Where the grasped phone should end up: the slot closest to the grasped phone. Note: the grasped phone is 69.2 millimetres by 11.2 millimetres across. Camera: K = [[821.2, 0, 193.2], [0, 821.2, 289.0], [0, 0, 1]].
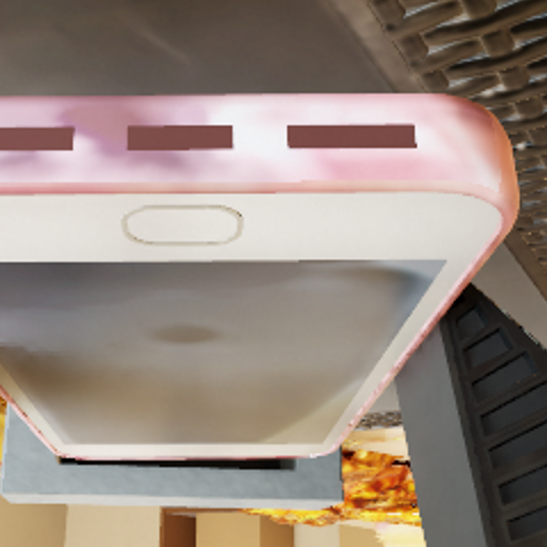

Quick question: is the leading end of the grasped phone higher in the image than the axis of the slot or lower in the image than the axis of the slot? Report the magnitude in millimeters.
Lower, 4.1 mm
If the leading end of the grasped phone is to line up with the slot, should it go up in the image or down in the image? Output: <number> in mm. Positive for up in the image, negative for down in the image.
4.1
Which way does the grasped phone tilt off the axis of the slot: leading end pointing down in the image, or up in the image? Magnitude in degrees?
Down, 2.5 deg
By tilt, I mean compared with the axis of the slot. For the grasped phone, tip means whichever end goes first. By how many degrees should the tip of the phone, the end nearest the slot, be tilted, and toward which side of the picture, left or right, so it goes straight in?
6.5° to the left
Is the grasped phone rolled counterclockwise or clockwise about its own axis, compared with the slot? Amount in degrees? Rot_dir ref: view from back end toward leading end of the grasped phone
Counterclockwise, 0.9 deg
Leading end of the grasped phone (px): (193, 438)
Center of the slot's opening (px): (178, 444)
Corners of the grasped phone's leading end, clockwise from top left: (80, 418), (307, 417), (310, 459), (78, 460)
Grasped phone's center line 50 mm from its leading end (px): (191, 386)
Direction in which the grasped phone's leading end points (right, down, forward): [0.01, 0.37, 0.93]
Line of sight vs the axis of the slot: 10.0 deg
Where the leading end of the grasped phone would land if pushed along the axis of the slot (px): (181, 458)
